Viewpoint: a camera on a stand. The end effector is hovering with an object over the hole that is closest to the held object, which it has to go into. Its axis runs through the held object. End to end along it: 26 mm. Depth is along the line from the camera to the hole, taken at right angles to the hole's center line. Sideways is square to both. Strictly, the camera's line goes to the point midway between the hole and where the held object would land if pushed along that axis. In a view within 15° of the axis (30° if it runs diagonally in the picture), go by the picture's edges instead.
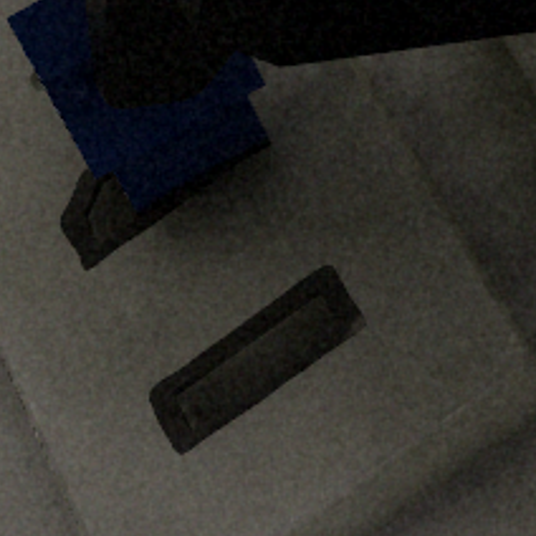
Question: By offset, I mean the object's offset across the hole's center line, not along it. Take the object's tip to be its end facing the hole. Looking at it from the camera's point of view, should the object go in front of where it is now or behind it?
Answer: behind

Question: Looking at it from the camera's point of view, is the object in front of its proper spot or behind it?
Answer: front

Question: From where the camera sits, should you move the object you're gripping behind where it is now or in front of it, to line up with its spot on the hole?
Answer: Behind

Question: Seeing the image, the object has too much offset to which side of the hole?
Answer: The right

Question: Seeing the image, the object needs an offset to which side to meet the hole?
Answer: The left

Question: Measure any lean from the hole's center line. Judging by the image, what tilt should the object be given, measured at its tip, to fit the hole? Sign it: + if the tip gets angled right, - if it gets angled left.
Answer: 9°

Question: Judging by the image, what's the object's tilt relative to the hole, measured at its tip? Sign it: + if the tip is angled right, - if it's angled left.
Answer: -9°

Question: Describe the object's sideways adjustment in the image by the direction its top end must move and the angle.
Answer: Left, 9°

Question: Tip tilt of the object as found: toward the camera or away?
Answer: As found, the tip is tilted 8° away from the camera.

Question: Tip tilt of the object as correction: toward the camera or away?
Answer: As correction, the tip should be tilted 8° toward the camera.

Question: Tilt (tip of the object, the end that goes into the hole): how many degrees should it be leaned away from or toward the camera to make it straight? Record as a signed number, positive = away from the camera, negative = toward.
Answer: -8°
